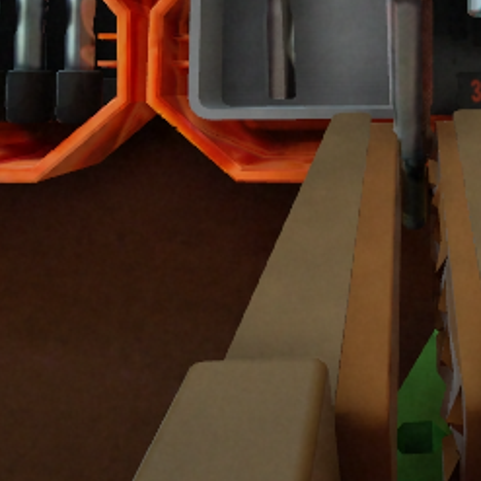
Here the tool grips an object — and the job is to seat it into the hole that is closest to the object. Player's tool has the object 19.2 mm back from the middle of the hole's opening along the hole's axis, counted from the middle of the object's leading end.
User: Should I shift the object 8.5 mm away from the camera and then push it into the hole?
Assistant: No. That move goes the wrong way. Tilt the object's rear end 26 degrees away from the camera, pivoting on its leading end. Move the object 8.5 mm toward the camera. Then guide it straight in.
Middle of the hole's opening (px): (418, 436)
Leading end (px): (414, 223)
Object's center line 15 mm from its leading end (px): (411, 110)
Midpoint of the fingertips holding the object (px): (413, 165)
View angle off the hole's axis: 59 degrees
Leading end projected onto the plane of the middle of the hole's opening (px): (420, 391)
